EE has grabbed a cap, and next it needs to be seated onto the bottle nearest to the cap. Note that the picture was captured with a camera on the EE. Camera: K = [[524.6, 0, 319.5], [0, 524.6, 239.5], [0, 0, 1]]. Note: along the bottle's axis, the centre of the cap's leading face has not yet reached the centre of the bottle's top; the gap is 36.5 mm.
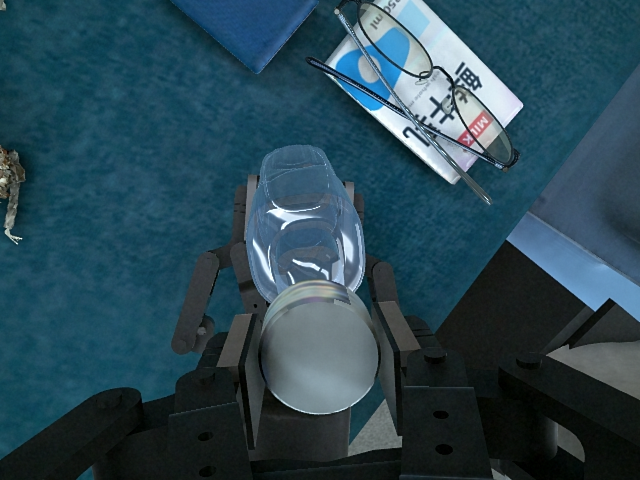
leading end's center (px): (317, 333)
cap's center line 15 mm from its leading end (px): (319, 354)
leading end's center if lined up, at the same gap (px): (316, 328)
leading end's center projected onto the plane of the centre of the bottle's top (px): (311, 284)
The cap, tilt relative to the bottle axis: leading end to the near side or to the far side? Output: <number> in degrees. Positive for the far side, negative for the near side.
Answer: 7
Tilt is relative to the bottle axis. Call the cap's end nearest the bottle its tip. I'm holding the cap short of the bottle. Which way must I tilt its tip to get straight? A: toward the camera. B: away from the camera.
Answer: A
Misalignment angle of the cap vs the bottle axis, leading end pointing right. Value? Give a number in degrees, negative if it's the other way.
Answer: 1
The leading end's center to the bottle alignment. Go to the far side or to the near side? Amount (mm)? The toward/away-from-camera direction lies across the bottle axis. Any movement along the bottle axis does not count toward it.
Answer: near side, 1.7 mm
